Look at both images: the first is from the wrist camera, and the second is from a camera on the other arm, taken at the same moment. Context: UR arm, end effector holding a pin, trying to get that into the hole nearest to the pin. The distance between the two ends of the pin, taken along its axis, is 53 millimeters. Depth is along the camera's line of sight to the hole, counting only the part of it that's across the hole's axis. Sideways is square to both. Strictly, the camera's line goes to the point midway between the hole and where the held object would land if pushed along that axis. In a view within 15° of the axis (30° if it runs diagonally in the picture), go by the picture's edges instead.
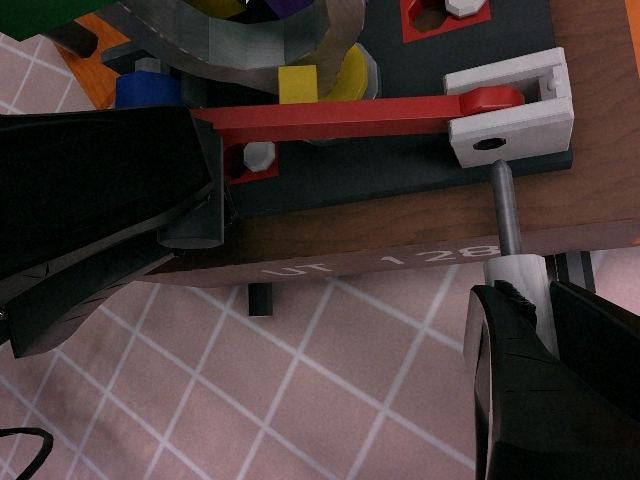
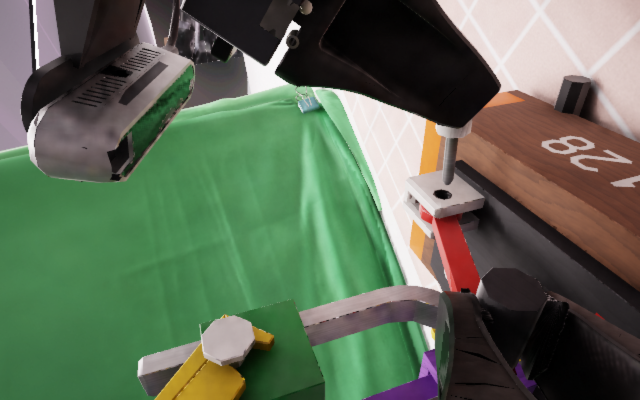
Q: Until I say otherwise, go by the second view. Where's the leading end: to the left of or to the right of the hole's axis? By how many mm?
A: 1.1 mm right
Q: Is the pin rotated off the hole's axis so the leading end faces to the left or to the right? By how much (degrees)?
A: 3.5° right
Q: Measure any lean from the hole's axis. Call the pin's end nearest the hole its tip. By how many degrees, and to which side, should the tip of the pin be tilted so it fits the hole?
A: 3.5° to the left
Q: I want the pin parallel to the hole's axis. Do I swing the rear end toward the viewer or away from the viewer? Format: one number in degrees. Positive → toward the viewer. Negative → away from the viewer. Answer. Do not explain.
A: -1.9
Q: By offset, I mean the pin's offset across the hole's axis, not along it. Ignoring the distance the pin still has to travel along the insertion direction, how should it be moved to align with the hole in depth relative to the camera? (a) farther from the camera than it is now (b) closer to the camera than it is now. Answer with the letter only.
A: b
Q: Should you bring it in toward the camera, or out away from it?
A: In toward the camera
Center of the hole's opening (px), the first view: [489, 144]
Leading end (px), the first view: [499, 160]
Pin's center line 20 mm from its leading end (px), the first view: [509, 235]
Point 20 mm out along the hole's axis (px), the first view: [498, 220]
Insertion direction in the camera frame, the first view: [-0.05, -0.98, 0.19]
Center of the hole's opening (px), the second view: [442, 194]
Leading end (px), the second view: [447, 183]
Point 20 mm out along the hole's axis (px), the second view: [449, 155]
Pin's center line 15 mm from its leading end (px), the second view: [450, 154]
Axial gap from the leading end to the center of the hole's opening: 4.0 mm
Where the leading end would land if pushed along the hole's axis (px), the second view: [445, 191]
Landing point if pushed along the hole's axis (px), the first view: [497, 146]
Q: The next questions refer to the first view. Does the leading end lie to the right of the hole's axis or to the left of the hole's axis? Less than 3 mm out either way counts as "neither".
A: neither
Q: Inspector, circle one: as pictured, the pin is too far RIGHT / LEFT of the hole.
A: Right
